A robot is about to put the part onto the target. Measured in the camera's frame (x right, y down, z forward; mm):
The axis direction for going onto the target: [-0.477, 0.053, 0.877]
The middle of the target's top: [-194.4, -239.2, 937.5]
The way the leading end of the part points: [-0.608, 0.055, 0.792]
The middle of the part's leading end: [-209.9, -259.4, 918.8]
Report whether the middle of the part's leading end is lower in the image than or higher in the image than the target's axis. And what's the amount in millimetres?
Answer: higher, 19.1 mm
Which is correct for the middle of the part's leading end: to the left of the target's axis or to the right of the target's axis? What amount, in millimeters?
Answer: left, 23.1 mm
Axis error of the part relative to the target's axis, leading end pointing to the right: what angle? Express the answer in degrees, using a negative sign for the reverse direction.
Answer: -9
